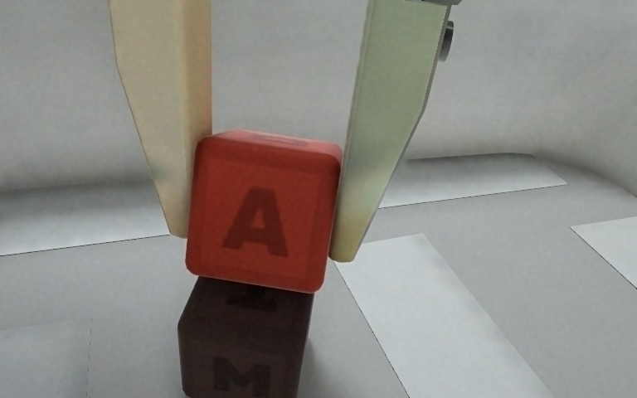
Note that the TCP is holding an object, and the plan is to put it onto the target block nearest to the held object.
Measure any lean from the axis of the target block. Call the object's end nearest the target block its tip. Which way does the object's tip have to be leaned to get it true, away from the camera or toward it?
Away
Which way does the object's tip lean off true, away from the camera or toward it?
Toward
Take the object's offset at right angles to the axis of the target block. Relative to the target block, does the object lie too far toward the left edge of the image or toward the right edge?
It lies too far toward the right edge.
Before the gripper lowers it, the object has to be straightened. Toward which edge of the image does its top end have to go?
Left
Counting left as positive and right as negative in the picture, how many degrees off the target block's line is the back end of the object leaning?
-4°
